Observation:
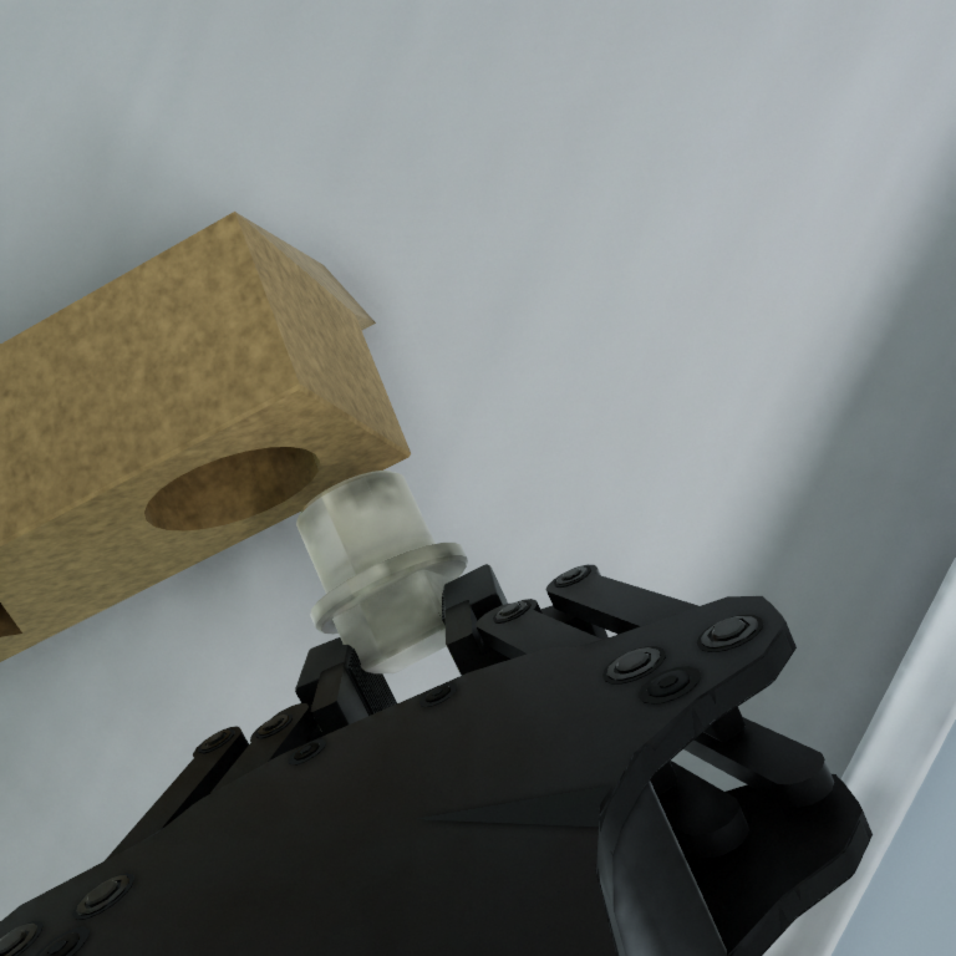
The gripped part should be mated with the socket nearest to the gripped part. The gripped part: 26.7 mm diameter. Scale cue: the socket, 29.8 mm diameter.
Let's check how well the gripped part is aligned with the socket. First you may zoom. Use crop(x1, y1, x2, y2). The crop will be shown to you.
crop(20, 180, 560, 720)
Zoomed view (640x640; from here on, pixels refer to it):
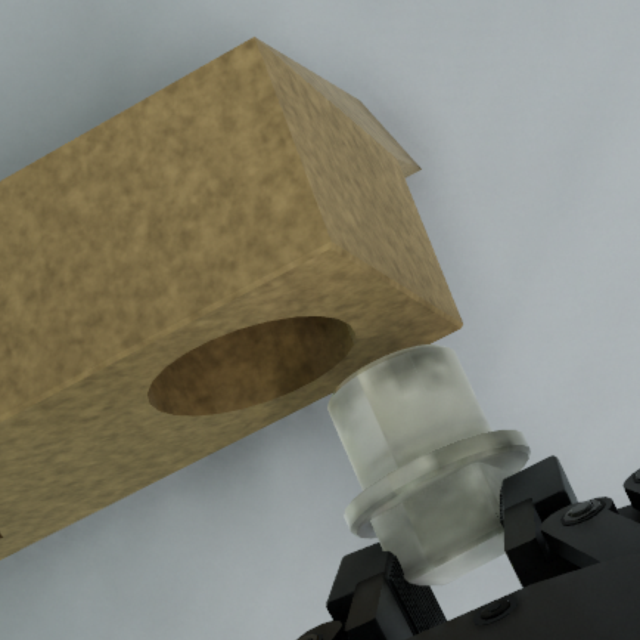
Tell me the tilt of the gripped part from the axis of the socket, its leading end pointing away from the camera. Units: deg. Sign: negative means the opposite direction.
-0.3
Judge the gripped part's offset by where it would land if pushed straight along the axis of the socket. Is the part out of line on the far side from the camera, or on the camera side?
On the camera side, 1.2 mm.
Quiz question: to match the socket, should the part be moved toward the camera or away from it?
Away from it
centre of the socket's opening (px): x=254, y=368
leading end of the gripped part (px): x=390, y=376
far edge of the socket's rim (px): x=270, y=400
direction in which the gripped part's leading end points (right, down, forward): [-0.43, -0.86, 0.28]
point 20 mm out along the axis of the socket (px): x=298, y=497
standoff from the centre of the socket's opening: 8.4 mm
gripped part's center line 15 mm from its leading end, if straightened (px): x=426, y=473
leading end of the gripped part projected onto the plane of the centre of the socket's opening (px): x=370, y=324
